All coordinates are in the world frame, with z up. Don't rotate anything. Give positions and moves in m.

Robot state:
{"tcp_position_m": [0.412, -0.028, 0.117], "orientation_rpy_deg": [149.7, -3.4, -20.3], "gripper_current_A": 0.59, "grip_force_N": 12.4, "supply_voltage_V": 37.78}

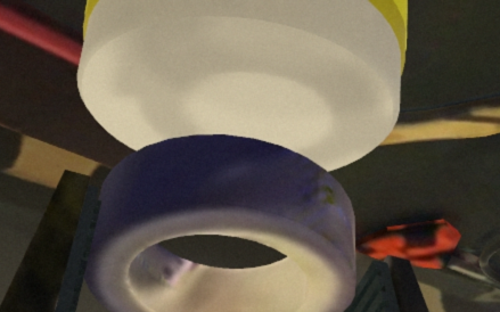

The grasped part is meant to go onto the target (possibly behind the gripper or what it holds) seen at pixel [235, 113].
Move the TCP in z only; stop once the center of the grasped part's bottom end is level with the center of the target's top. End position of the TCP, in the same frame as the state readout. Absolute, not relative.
[0.412, -0.028, 0.087]
